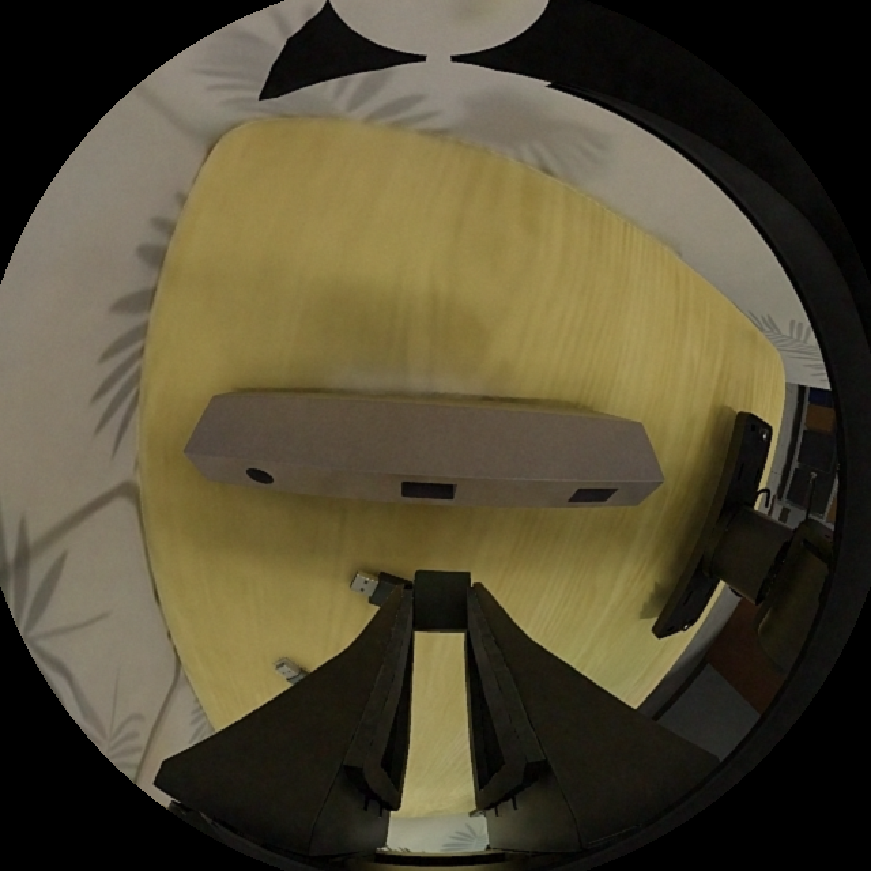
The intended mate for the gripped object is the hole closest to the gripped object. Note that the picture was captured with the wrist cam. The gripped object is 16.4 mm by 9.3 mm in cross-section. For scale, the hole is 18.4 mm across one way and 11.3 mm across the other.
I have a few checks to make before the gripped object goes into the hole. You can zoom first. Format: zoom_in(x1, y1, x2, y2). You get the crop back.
zoom_in(340, 420, 550, 630)
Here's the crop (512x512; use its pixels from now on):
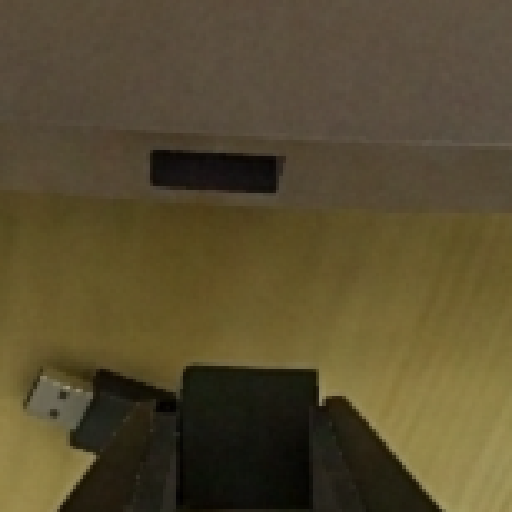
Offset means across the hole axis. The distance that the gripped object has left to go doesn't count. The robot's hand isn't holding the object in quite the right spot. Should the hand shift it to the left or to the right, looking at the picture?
It should shift it to the left.
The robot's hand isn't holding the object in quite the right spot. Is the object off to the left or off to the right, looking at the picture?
It's off to the right.
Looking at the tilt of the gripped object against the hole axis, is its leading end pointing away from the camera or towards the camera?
Away
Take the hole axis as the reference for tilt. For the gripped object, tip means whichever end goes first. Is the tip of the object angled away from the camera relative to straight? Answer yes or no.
yes
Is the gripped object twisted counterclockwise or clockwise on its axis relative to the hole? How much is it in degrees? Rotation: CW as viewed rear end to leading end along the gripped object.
Clockwise, 5 deg
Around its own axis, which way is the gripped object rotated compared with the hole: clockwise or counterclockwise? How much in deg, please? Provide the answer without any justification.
Clockwise, 5 deg
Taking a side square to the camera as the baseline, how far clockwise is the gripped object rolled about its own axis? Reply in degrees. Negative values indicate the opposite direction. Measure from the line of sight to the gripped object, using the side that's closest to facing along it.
10
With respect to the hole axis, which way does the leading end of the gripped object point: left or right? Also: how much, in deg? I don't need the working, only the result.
Left, 1 deg
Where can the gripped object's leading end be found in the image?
x=245, y=376
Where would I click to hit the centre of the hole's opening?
x=215, y=172
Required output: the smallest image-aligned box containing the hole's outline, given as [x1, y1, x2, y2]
[148, 148, 286, 193]
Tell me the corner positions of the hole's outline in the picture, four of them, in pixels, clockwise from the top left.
x=148, y=148, x=286, y=156, x=276, y=193, x=150, y=186
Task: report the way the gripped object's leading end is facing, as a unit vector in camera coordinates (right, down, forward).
[0.01, -0.74, 0.68]
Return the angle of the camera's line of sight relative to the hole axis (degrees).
62 deg
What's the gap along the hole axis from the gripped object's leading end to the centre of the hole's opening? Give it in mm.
28.8 mm
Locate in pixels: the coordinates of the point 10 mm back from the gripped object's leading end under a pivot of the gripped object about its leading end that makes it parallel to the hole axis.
x=243, y=454
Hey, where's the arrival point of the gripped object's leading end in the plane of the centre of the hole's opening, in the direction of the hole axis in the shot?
x=248, y=173
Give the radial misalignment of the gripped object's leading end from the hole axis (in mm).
4.6 mm
